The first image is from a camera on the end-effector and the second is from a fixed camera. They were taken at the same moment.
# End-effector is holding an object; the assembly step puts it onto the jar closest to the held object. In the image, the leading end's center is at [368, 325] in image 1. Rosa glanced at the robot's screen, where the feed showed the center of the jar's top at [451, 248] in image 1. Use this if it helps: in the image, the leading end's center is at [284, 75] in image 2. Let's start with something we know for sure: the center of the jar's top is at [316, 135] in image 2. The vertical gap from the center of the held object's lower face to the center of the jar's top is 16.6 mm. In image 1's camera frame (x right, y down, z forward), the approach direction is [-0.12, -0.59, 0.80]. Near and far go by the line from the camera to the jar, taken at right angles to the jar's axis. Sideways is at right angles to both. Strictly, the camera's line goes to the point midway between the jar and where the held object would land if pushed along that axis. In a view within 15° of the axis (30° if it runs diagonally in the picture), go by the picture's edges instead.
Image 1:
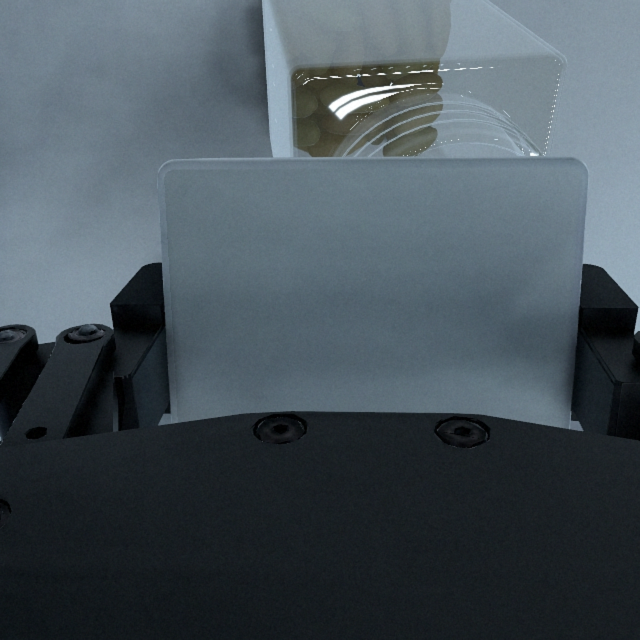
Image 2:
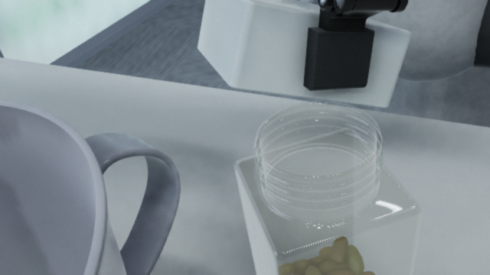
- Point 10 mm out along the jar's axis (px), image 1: [466, 277]
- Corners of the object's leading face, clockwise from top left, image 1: [199, 158], [546, 155], [525, 480], [213, 472]
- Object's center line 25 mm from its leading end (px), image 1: [366, 366]
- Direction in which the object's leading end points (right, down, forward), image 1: [0.07, -0.23, 0.97]
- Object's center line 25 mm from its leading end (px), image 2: [300, 7]
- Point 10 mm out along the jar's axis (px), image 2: [315, 112]
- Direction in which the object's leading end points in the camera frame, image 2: [-0.20, 0.92, 0.34]
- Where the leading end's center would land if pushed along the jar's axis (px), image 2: [288, 111]
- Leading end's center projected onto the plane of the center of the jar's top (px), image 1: [353, 273]
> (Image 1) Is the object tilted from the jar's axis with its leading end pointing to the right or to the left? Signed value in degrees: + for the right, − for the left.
+1
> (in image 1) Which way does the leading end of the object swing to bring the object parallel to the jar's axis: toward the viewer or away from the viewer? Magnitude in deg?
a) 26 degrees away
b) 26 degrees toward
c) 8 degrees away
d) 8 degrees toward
b
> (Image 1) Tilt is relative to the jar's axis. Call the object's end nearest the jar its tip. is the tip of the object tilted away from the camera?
yes
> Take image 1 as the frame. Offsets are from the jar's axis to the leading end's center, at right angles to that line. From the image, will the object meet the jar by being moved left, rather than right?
No
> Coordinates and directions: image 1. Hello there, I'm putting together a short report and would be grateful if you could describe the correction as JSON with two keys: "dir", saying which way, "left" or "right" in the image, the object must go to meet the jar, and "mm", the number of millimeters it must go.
{"dir": "right", "mm": 19.1}
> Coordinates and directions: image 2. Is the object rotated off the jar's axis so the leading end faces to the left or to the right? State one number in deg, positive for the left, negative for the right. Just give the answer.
+18
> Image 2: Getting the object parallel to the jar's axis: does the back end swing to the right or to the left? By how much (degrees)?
Left, 18 degrees
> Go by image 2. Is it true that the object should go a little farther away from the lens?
No
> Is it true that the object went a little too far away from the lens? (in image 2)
Yes
